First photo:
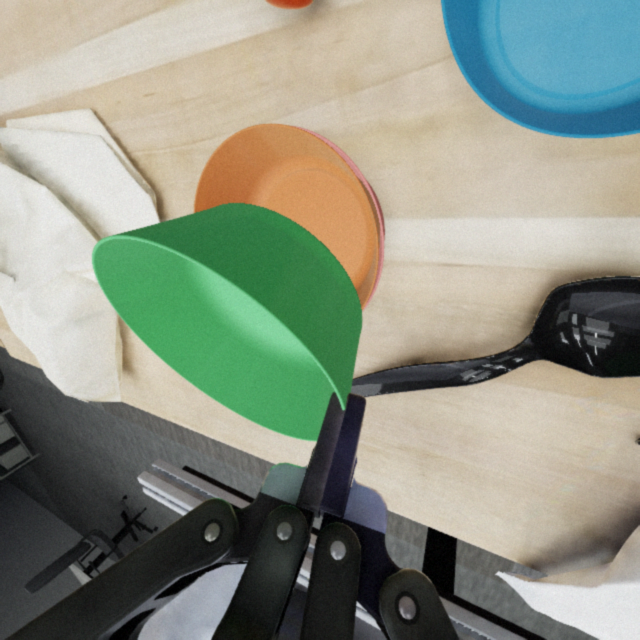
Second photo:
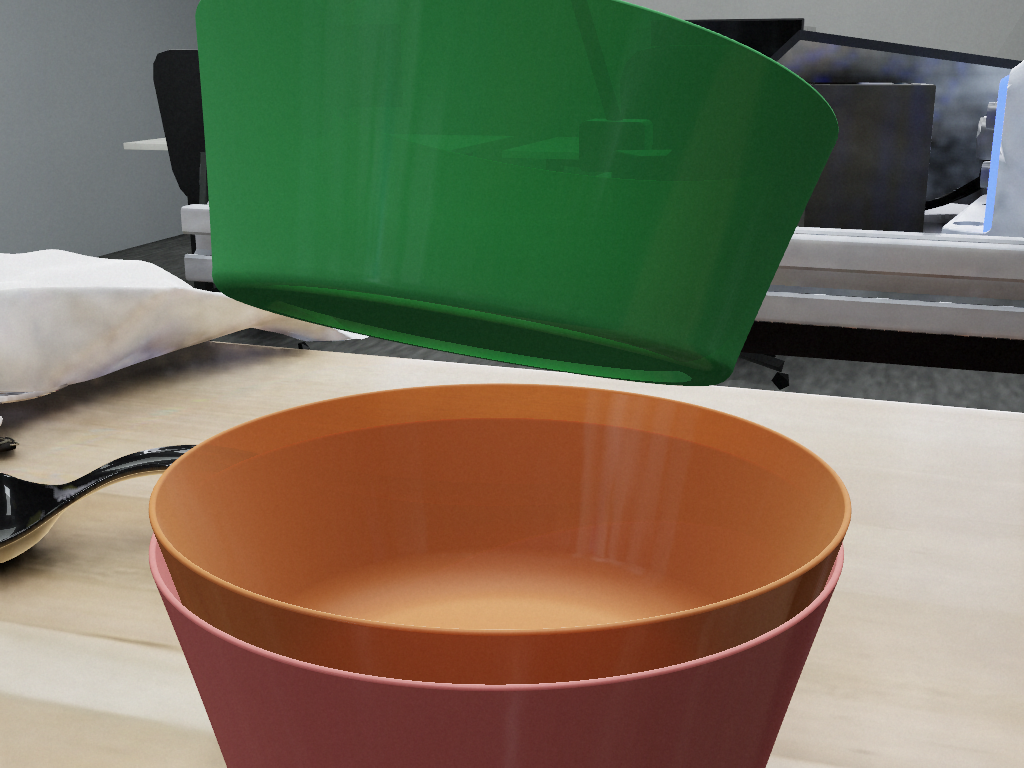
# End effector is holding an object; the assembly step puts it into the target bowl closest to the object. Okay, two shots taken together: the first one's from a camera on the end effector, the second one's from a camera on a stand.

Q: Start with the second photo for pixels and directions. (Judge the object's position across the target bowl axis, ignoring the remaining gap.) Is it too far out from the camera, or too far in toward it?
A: Too far out from the camera, 20.0 mm.
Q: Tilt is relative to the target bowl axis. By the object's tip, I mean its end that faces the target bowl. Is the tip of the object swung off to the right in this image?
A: No.
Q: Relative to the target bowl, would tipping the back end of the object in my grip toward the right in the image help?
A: No
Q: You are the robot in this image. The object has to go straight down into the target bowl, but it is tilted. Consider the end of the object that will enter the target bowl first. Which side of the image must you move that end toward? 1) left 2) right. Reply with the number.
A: 2
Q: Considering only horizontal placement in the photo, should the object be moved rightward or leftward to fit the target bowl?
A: It should be moved rightward.
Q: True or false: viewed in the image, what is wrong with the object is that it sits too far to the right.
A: False
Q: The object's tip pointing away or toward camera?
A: toward
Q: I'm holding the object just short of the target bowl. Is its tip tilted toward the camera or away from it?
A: Toward the camera.
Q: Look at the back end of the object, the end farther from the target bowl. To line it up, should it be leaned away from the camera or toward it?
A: Toward it
